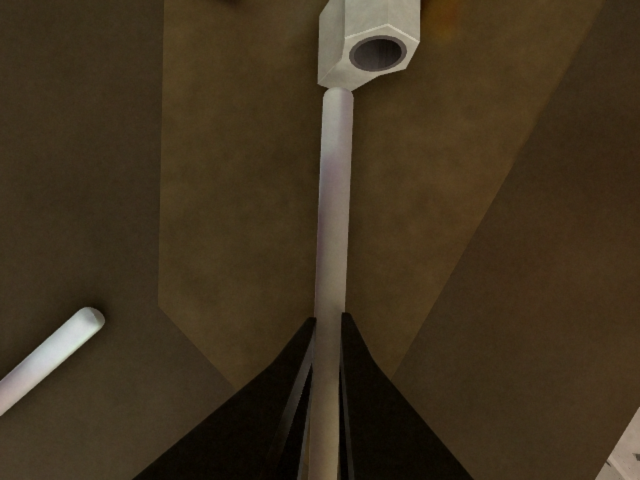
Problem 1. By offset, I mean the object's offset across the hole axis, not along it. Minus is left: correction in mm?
14.3 mm
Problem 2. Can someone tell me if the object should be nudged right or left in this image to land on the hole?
It should be nudged right.
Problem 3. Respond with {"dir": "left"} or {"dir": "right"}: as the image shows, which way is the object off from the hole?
{"dir": "left"}
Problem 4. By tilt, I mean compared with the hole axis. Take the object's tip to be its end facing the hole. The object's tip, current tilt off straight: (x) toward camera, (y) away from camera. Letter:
y
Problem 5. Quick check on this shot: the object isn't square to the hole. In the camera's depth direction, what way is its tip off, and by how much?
Away from the camera, 5°
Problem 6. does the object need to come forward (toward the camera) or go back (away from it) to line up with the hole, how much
forward, 9.2 mm
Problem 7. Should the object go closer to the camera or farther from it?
Closer
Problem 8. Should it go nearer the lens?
Yes
